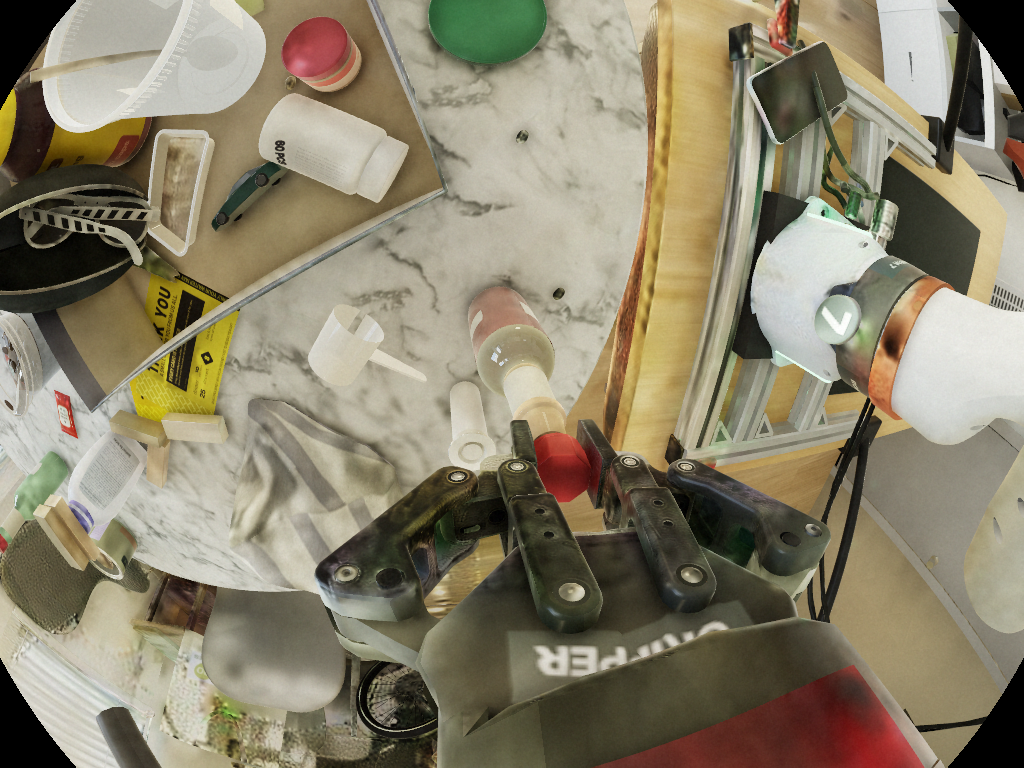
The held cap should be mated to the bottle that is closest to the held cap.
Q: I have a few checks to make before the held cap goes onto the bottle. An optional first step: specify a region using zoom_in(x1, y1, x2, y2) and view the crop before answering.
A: zoom_in(460, 350, 610, 500)
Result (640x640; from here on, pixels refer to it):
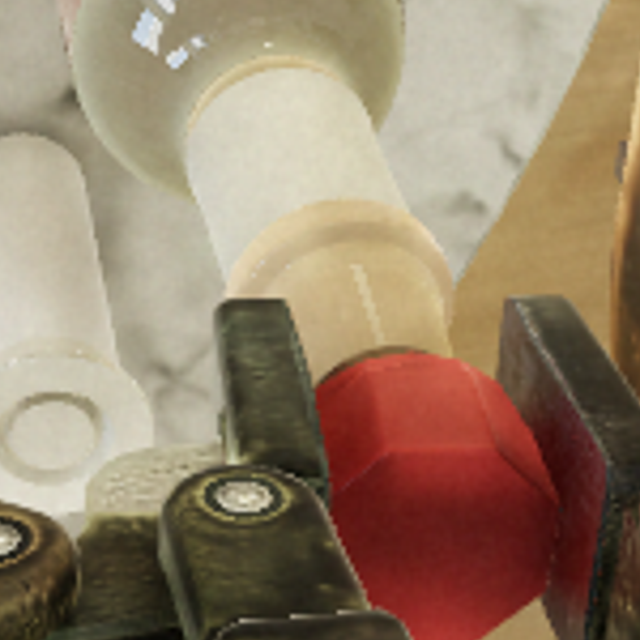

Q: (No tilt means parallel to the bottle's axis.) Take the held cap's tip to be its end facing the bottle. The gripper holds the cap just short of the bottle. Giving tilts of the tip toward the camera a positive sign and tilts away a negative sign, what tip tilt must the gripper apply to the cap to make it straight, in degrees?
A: +6°

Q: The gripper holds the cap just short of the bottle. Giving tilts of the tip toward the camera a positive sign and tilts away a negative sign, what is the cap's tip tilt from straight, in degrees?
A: -6°

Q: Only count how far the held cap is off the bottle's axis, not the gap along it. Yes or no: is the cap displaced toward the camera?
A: Yes
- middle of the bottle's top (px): (381, 414)
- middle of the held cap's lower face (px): (401, 458)
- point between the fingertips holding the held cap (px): (384, 384)
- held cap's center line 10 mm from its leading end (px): (419, 523)
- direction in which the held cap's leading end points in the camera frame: [-0.08, -0.43, 0.90]
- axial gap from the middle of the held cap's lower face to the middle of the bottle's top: 16.5 mm
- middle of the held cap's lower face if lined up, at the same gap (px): (422, 517)
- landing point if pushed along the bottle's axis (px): (361, 356)
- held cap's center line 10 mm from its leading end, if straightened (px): (429, 528)
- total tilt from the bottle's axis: 7 degrees
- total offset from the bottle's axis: 8.3 mm
